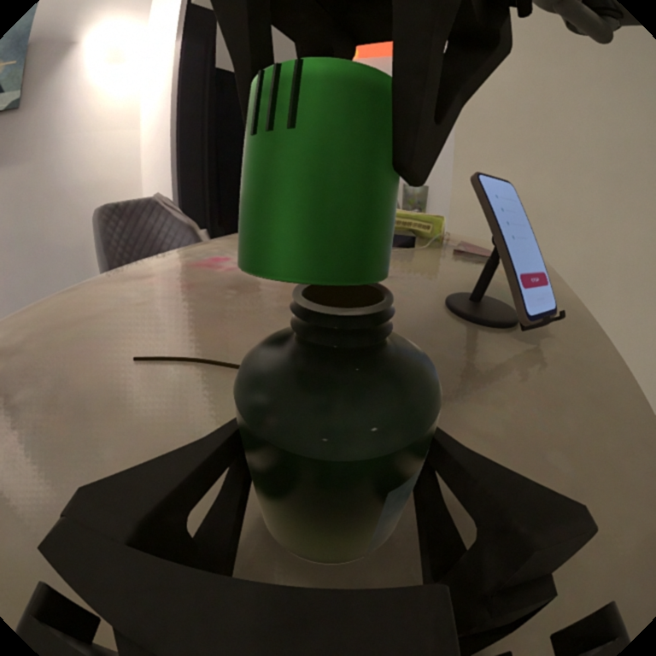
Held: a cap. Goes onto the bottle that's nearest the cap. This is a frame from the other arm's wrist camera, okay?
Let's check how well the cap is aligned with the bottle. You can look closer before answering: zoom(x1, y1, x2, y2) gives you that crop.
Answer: zoom(190, 40, 530, 380)
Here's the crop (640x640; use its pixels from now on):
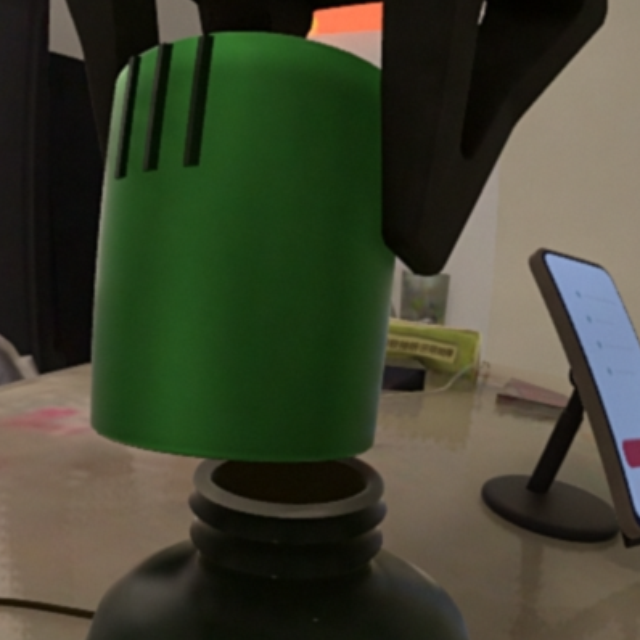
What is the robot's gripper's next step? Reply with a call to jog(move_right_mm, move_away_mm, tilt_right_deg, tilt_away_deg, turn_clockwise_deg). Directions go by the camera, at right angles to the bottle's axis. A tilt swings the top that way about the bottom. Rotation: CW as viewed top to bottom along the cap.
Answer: jog(7.6, -1.6, -3, -6, 0)
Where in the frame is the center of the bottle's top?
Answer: [289, 470]
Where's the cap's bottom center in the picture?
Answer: [232, 428]
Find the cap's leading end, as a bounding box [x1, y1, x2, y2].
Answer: [90, 407, 373, 464]
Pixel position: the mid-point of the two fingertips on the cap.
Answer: [267, 254]
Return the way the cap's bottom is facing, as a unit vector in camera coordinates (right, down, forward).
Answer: [-0.09, 0.93, 0.37]
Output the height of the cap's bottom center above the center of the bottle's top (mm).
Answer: 5.0 mm
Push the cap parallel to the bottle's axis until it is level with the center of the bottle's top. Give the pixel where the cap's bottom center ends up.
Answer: [232, 464]
